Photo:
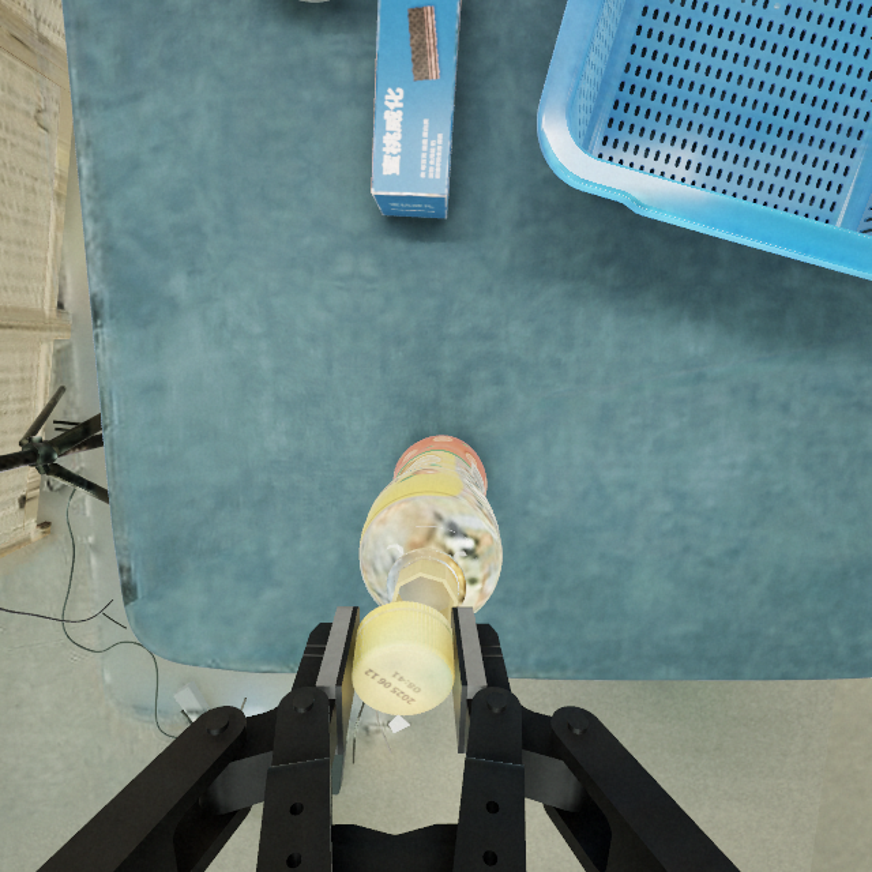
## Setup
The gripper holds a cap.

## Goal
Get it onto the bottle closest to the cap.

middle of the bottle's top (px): [424, 604]
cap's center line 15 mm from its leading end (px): [403, 677]
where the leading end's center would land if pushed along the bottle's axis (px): [412, 598]
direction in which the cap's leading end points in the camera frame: [-0.02, -0.42, 0.91]
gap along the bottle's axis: 28.0 mm
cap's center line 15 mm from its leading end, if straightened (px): [399, 665]

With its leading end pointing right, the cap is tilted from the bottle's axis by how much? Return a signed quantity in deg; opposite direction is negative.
-6

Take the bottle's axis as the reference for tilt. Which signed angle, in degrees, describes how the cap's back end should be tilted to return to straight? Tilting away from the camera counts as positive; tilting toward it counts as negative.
-16°
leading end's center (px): [404, 638]
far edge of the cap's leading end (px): [398, 672]
